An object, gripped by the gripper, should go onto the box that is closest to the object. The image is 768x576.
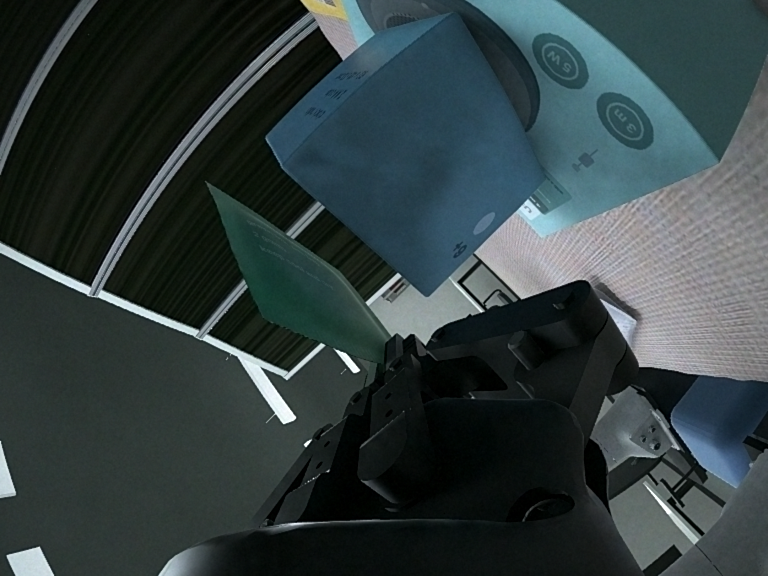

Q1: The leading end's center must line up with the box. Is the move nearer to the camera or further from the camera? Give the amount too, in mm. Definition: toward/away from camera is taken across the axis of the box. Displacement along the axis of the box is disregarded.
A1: Can't tell exactly from this view: somewhere between 12 mm nearer and 13 mm further. A closer look or another angle would help.
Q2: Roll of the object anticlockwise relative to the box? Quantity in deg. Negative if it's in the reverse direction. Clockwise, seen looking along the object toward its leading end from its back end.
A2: -12
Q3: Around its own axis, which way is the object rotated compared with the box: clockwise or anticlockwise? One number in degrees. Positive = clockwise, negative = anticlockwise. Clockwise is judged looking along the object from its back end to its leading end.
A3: 12
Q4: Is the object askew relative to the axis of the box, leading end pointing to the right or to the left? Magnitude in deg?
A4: 0°
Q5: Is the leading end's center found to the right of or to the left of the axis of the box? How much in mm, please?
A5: right, 14 mm
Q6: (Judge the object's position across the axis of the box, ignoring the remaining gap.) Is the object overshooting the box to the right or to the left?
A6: right
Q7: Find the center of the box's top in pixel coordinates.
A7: [340, 213]
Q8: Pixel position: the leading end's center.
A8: [321, 279]
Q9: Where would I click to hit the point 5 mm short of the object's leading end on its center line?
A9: [313, 287]
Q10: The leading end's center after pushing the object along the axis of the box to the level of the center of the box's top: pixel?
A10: [362, 236]
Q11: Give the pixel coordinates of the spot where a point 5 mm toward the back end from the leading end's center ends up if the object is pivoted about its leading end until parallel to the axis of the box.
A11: [313, 287]
